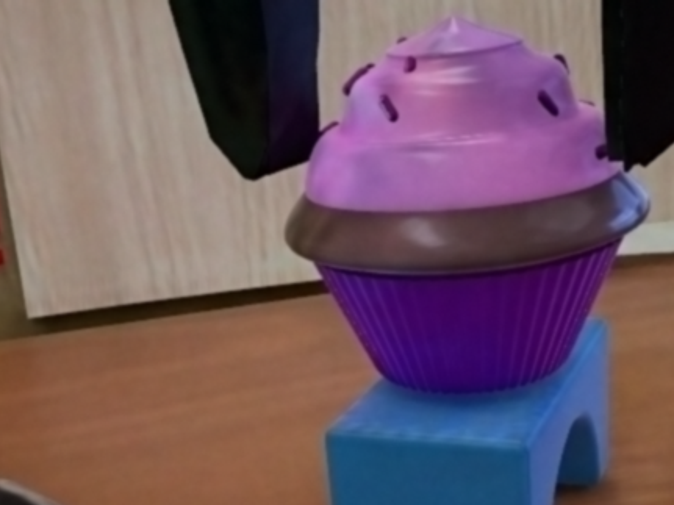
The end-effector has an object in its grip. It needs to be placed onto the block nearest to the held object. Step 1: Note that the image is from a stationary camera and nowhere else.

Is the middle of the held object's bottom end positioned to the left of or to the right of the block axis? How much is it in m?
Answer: 0.0010 m left
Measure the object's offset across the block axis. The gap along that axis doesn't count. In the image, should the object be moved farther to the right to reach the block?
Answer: Yes
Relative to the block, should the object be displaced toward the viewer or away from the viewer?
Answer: Away from the viewer
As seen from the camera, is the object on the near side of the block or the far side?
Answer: near
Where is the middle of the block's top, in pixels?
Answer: (478, 367)
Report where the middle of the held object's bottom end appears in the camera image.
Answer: (472, 364)
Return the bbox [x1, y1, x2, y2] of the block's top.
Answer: [319, 311, 609, 445]
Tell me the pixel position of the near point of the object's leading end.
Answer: (473, 399)
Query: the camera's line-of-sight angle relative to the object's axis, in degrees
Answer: 70
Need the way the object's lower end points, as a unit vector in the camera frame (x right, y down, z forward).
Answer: [0.10, 0.91, 0.39]
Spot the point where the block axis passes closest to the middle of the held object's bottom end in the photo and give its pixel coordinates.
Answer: (478, 356)
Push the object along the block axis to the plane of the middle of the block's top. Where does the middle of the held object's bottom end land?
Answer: (472, 375)
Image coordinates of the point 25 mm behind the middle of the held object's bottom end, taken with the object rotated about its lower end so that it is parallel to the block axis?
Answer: (464, 205)
